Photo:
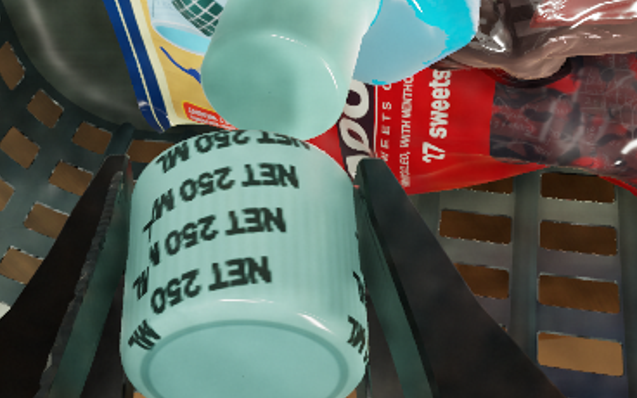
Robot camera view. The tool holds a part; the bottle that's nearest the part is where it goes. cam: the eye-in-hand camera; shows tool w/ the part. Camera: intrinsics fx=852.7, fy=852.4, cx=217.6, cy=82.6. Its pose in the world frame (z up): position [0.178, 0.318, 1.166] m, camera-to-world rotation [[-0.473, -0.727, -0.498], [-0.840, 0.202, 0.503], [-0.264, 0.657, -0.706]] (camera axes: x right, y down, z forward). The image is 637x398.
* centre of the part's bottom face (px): [243, 200]
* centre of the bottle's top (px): [269, 92]
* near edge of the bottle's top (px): [287, 38]
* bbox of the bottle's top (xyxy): [198, 34, 343, 145]
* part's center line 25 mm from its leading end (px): [244, 352]
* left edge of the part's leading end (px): [134, 185]
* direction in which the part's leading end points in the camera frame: [0.02, -0.68, 0.73]
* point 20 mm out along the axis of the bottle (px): [239, 184]
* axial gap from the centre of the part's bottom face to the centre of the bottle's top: 18.9 mm
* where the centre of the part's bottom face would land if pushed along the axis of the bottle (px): [271, 114]

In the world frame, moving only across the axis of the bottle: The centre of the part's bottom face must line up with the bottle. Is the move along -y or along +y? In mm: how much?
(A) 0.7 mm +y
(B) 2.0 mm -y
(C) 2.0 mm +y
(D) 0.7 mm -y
B

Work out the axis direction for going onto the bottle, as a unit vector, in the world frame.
[0.00, 0.00, -1.00]

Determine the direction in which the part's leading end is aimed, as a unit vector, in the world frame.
[0.12, 0.21, -0.97]

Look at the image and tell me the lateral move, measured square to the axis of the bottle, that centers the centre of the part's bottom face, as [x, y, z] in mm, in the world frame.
[4.4, -2.0, 0.0]

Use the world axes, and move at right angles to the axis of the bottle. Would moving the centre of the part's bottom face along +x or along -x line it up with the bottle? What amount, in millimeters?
+x, 4.4 mm

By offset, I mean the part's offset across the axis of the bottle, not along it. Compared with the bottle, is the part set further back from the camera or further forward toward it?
Further back

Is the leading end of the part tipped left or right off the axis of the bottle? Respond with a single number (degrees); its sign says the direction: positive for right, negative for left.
-14
